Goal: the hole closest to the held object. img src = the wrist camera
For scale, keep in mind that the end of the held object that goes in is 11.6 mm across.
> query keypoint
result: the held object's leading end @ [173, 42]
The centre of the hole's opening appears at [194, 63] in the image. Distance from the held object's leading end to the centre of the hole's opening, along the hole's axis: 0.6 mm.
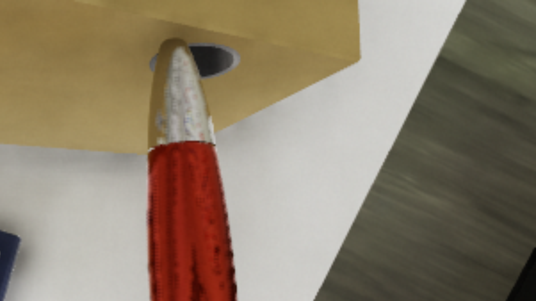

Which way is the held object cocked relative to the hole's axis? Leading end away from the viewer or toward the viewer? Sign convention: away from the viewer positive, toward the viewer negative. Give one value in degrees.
-1
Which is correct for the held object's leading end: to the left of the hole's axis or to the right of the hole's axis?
Left
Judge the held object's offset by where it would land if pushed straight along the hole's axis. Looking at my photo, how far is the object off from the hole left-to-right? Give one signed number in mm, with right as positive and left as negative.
-3.0 mm
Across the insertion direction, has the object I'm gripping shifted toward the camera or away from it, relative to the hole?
It has shifted toward the camera.
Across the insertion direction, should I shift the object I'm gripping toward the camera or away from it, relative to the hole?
I should shift it away from the camera.
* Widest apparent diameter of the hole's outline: 78 px
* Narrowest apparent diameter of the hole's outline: 31 px
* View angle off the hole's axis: 69°
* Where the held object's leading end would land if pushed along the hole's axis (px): [173, 38]
